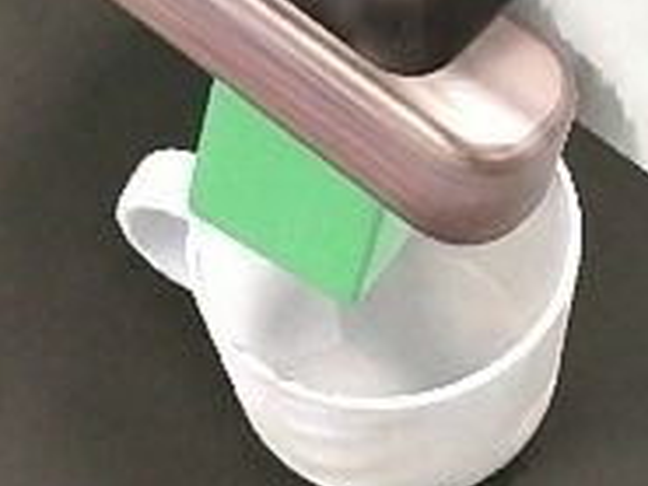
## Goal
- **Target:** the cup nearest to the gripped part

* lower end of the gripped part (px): (317, 197)
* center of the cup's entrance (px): (382, 233)
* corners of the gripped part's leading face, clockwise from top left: (286, 84), (453, 183), (350, 314), (180, 210)
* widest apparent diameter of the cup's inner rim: 370 px
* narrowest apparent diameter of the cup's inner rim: 321 px
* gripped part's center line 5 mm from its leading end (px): (322, 178)
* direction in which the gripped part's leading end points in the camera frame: [-0.12, 0.56, 0.82]
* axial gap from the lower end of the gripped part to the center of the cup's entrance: 1.36 cm
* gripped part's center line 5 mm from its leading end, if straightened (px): (315, 181)
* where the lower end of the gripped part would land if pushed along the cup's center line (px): (323, 237)
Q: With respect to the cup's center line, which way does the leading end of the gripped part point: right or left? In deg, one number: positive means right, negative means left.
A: -14
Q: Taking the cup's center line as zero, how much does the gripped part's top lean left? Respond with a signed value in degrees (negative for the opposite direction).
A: -14
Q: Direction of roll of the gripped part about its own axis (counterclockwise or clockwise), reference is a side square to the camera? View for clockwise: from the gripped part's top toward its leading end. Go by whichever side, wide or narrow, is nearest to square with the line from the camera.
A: clockwise
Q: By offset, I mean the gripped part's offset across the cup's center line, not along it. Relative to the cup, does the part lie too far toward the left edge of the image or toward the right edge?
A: It lies too far toward the left edge.
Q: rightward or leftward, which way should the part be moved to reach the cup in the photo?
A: rightward
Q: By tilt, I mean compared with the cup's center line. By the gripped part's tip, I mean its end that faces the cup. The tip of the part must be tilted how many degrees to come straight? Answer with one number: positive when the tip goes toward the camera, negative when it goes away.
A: -6°
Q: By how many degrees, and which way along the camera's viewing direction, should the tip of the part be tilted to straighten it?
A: 6° away from the camera
